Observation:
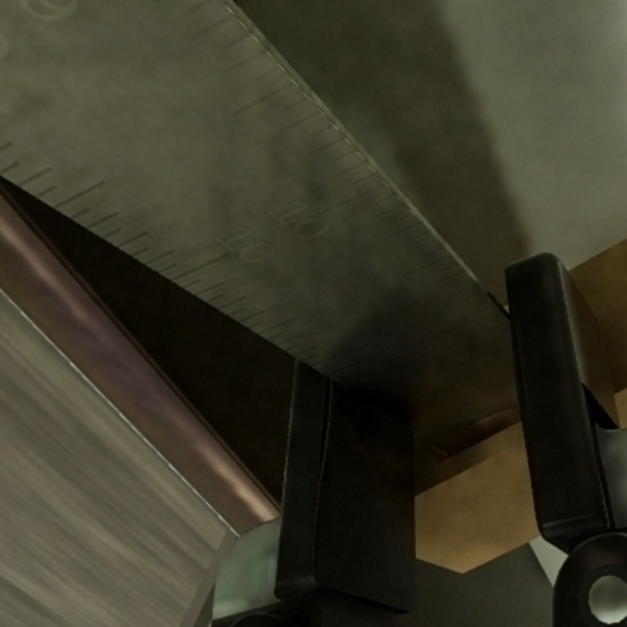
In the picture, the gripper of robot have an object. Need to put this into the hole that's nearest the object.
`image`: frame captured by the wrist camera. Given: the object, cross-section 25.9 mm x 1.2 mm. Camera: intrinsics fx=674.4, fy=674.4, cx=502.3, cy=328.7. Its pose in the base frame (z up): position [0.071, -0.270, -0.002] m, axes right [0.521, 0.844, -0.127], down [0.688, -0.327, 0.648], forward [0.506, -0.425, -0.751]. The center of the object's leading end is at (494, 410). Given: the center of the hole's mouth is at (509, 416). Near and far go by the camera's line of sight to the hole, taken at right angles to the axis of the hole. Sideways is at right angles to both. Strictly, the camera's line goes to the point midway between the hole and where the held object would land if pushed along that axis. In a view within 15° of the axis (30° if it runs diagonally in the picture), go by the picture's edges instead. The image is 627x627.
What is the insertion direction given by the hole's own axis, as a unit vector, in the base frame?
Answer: [0.92, -0.13, -0.36]
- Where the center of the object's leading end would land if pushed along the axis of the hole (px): (497, 412)

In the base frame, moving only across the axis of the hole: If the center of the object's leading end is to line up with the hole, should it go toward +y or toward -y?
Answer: +y
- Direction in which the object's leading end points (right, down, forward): [0.41, 0.44, 0.80]

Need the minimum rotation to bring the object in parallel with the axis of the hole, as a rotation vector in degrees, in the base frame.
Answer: [0, -1, 0]
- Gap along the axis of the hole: 1.1 mm

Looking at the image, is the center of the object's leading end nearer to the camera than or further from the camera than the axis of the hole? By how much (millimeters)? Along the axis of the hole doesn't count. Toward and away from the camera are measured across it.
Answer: 2.1 mm further

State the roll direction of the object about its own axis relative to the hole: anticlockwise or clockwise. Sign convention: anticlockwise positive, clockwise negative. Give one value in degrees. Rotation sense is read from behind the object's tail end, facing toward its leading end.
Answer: -10.7

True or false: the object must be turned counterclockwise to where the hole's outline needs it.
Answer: True

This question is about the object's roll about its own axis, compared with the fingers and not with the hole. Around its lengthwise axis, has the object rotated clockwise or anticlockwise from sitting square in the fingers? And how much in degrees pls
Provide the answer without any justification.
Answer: 1.4° anticlockwise

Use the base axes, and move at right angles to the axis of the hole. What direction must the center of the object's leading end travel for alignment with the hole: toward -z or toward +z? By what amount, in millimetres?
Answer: 0.9 mm +z
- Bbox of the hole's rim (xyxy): [431, 366, 593, 464]

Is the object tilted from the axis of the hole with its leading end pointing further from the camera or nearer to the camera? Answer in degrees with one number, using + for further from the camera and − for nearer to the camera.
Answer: 0.7
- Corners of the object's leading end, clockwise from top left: (423, 430), (570, 382), (571, 389), (423, 436)
